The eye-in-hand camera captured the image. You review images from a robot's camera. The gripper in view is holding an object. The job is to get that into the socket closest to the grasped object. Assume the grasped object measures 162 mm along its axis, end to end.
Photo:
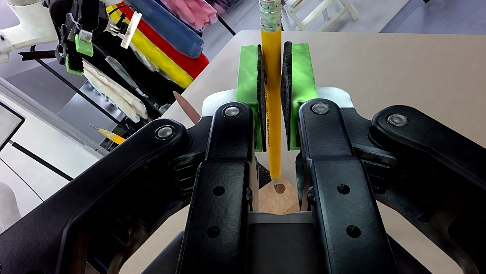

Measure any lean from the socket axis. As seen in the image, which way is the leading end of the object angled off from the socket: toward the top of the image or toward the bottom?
bottom

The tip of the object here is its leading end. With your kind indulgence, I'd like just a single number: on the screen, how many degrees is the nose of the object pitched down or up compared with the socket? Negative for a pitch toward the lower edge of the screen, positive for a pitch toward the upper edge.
-9°

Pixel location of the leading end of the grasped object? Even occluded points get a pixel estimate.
(275, 188)

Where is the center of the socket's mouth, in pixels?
(280, 188)

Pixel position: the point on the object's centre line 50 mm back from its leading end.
(274, 156)

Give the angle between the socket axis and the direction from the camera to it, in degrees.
14 degrees

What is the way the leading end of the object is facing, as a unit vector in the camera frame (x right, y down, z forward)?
[0.10, 0.54, 0.83]

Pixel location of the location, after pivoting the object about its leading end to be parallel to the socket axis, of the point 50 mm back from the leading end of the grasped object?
(273, 168)

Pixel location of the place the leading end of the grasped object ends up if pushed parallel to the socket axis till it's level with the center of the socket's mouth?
(275, 190)

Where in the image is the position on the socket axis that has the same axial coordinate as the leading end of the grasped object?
(280, 186)

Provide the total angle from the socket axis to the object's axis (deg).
9 degrees
